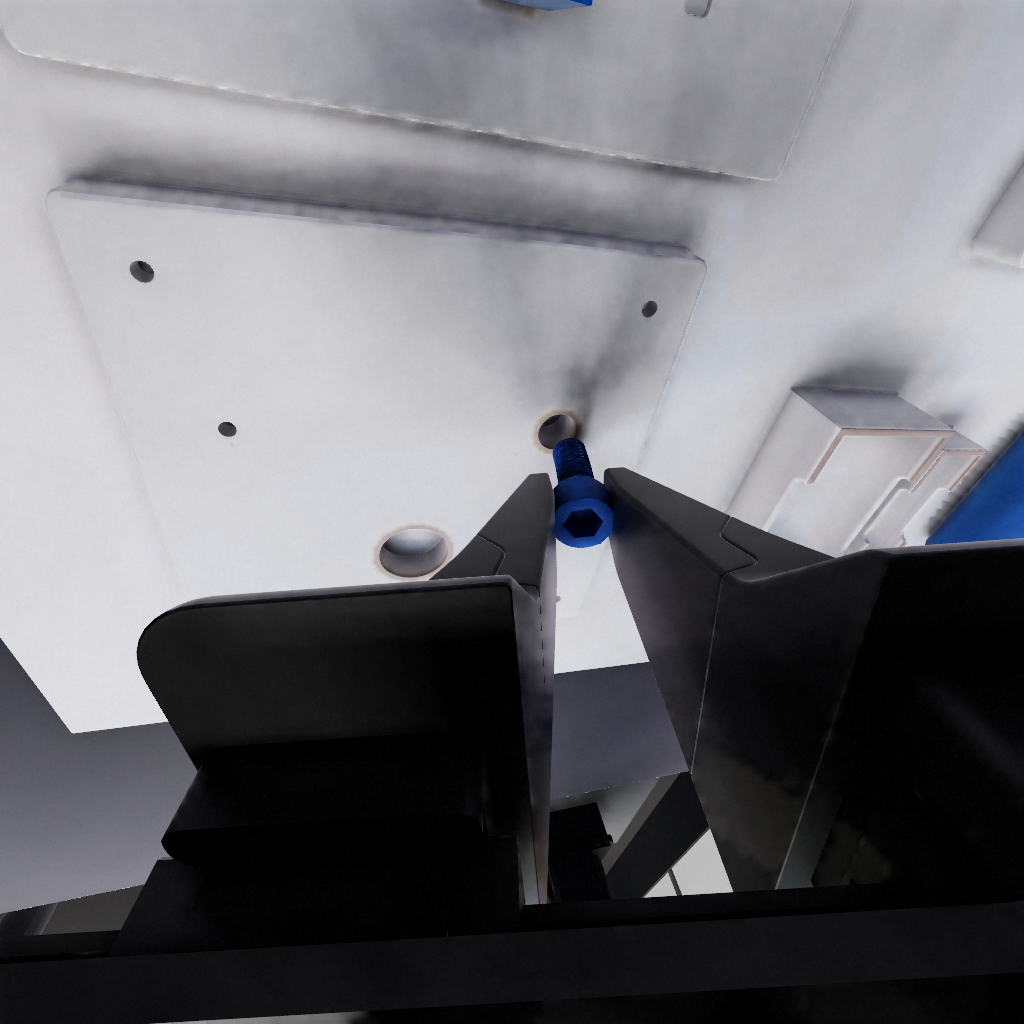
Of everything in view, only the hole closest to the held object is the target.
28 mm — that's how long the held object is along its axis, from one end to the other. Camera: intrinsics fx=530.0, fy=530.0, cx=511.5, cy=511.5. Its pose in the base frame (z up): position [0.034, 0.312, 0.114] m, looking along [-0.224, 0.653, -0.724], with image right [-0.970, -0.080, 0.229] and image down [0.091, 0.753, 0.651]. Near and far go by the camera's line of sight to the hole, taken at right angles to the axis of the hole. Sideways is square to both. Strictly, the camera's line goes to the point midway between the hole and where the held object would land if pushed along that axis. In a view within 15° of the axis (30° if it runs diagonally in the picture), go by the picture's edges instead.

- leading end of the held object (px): [569, 451]
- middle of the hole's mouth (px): [556, 432]
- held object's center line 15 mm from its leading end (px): [576, 486]
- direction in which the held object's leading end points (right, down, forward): [-0.01, -0.59, 0.81]
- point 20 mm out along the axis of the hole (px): [585, 485]
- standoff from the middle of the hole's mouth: 2.2 mm
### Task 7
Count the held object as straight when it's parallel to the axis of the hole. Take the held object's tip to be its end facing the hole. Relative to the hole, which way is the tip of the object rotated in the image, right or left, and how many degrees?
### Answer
Right, 8 degrees
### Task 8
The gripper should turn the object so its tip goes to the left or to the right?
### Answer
So the tip goes to the left.
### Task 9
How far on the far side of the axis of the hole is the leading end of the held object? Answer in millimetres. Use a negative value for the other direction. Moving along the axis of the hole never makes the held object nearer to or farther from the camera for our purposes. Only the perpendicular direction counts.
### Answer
+5.1
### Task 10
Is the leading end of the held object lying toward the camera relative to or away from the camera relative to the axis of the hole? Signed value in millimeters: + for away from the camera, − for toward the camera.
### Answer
+5.1
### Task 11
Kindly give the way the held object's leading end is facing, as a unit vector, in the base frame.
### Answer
[-0.23, 0.09, -0.97]
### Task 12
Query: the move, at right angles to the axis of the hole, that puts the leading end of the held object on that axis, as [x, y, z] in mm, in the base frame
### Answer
[3.0, -4.2, 0.0]
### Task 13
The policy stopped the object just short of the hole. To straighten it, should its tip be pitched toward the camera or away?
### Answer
Its tip should be pitched toward the camera.
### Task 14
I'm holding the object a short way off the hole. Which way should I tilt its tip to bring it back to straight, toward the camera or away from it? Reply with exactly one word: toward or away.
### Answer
toward
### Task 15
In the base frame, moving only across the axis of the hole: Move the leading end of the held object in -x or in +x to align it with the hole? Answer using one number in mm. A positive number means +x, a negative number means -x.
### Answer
+3.0
